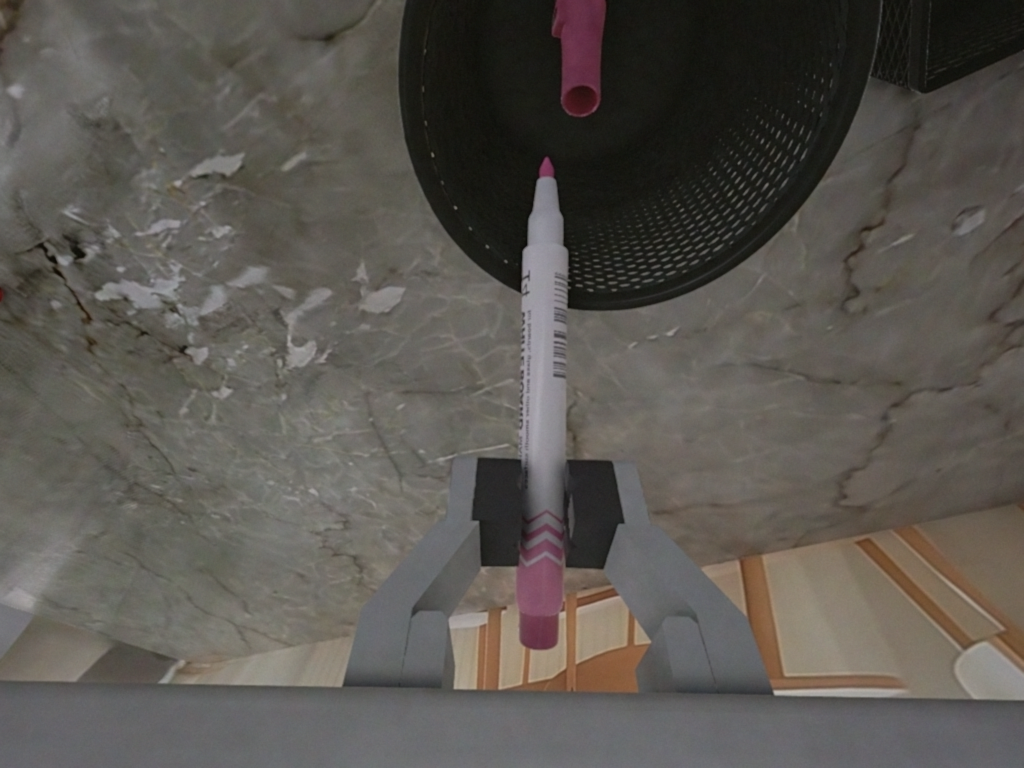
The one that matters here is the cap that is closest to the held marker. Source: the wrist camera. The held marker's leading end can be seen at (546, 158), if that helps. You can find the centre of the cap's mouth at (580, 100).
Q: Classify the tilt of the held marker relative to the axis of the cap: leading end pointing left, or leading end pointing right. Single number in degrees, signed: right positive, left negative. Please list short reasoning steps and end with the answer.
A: Leading end at (546, 158)
50 mm back along its center line: (543, 357)
If it were straight, that would be at (539, 344)
The difference has a component of 3.2 px right
At about 4.43 px/mm, that's 3.2 / 4.43 = 0.7 mm
Its tail end leans asin(0.7 / 50) = 1° that way, so its leading end points left
Answer: -1

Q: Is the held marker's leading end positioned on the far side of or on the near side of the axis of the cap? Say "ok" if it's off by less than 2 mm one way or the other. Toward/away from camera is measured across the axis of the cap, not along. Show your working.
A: Leading end at (546, 158), cap at (580, 100)
Gap along the axis ≈ 27.6 mm
Pushed straight in, it lands at (550, 75)
Its miss has a component of 26.5 px to the near side
Scale that way ≈ 3.34 px/mm
Offset = 26.5 / 3.34 = 7.9 mm
Answer: near side

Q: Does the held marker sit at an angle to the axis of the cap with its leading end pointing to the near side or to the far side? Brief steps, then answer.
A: If it were straight, the held marker would be seen about 46° from end-on
It's seen about 58° from end-on
Its tail end leans 58 - 46 = 12° to the far side, so its leading end points to the near side
Answer: near side
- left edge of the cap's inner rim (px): (564, 101)
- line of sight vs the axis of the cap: 41°
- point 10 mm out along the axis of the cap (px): (580, 128)
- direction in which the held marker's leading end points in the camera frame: [0.02, -0.99, 0.11]
